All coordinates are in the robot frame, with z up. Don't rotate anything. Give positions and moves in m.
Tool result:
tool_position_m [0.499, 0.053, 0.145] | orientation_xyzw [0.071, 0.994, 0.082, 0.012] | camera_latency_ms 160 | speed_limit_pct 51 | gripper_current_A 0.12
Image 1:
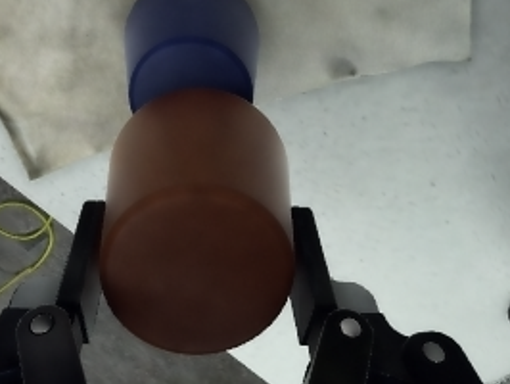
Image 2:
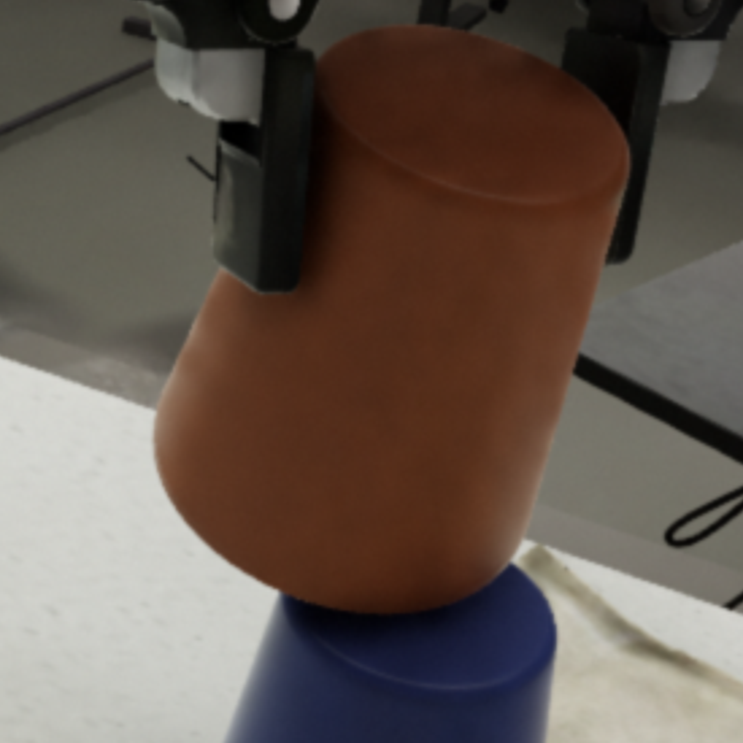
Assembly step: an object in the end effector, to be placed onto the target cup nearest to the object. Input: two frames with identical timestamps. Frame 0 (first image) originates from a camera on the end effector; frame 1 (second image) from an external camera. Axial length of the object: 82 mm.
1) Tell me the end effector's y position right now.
0.053

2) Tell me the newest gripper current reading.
0.12 A

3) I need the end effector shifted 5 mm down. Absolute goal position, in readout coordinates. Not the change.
[0.499, 0.053, 0.140]
